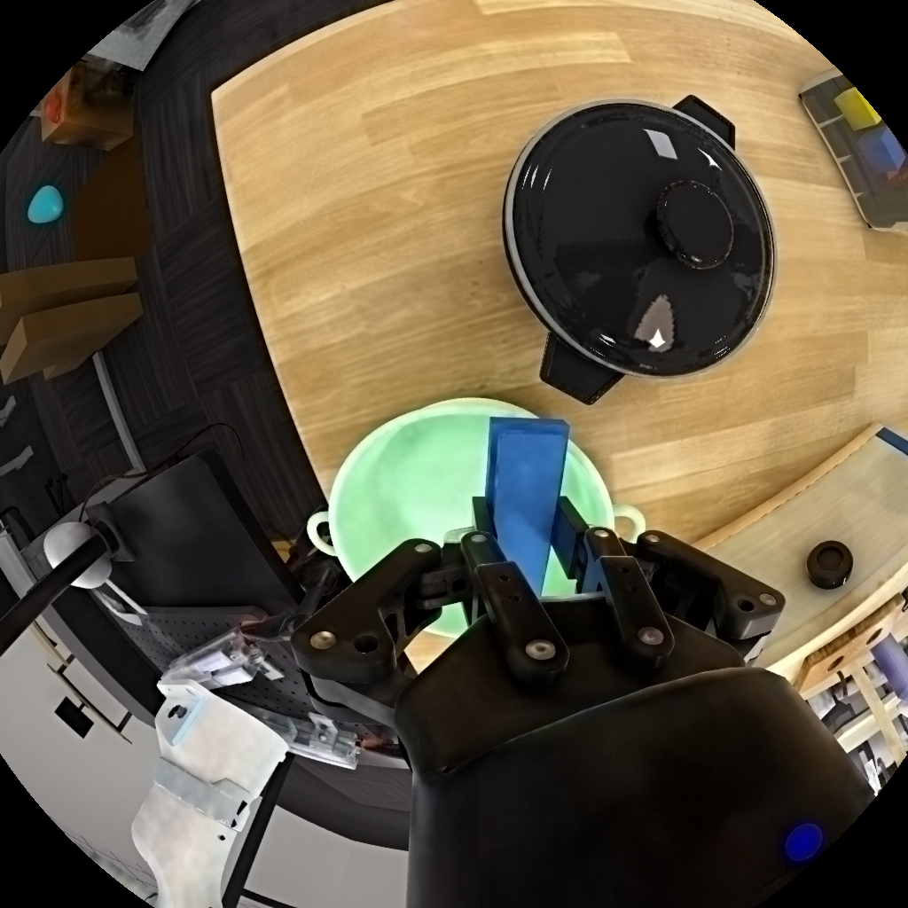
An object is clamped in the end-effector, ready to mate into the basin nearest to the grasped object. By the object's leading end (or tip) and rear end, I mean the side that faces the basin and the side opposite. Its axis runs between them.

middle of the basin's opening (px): [466, 549]
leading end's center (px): [517, 517]
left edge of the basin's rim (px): [335, 536]
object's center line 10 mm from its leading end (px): [520, 529]
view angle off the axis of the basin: 38.9 degrees
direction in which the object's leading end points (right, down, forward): [-0.01, -0.36, 0.93]
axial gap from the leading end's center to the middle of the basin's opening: 8.0 mm
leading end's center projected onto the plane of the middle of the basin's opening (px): [516, 508]
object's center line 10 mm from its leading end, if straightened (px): [517, 530]

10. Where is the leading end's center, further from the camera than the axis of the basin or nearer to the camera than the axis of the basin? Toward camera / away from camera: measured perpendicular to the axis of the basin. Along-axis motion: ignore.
nearer

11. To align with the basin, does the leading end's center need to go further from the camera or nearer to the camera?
further

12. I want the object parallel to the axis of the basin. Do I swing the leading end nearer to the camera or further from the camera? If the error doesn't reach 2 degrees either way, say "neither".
nearer

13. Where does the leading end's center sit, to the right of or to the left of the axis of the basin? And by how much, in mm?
23.7 mm right

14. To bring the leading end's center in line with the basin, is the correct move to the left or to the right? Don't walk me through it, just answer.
left

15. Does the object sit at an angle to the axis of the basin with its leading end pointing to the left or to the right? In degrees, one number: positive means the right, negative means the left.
-7.7

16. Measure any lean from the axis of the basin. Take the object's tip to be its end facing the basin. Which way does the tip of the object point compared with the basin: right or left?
Left
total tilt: 8.3 degrees
